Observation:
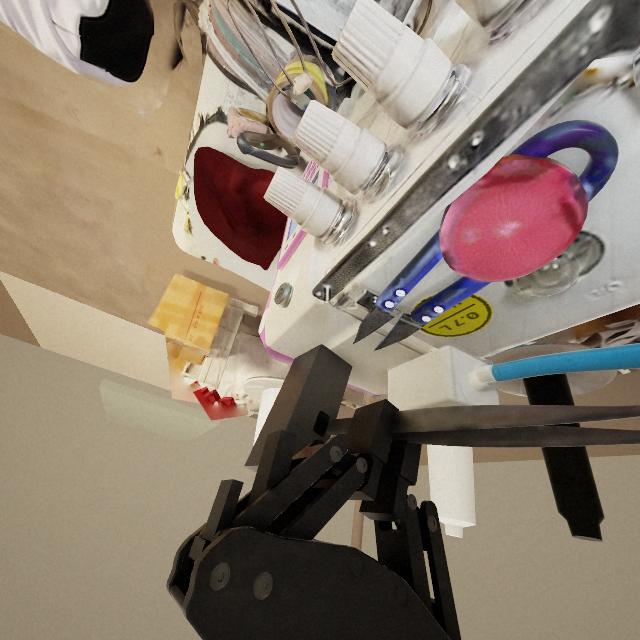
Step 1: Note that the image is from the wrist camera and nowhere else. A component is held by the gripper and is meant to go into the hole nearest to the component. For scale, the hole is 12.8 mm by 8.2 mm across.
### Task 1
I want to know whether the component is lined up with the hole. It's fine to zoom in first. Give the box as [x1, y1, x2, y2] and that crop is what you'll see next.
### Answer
[290, 380, 390, 480]
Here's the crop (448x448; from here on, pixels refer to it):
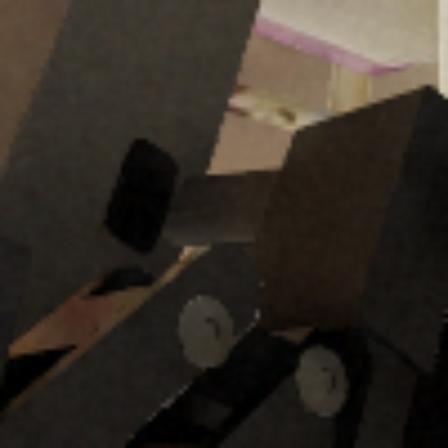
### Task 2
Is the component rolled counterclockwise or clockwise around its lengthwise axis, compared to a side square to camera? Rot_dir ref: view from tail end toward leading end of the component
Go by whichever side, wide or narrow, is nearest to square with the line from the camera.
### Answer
Clockwise
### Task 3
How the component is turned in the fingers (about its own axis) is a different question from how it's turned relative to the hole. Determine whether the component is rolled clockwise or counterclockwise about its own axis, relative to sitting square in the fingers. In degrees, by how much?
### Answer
Counterclockwise, 3°
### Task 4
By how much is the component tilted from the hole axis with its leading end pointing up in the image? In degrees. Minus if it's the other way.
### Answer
4
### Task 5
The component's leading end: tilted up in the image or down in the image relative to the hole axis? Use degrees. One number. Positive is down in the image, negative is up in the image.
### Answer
-4
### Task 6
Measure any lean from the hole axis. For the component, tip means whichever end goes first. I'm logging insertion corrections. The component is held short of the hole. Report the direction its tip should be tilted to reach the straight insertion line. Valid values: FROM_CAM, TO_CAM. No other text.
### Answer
TO_CAM
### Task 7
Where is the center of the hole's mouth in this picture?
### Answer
(142, 194)
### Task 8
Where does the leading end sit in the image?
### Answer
(180, 211)
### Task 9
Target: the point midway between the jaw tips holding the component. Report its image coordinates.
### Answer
(446, 162)
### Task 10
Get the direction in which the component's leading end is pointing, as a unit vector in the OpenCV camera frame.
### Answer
[-0.45, 0.31, 0.84]
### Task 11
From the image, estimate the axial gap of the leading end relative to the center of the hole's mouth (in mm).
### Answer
9 mm
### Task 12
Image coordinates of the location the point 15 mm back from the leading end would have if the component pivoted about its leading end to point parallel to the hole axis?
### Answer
(262, 195)
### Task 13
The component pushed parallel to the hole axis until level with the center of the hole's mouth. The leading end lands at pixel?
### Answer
(136, 219)
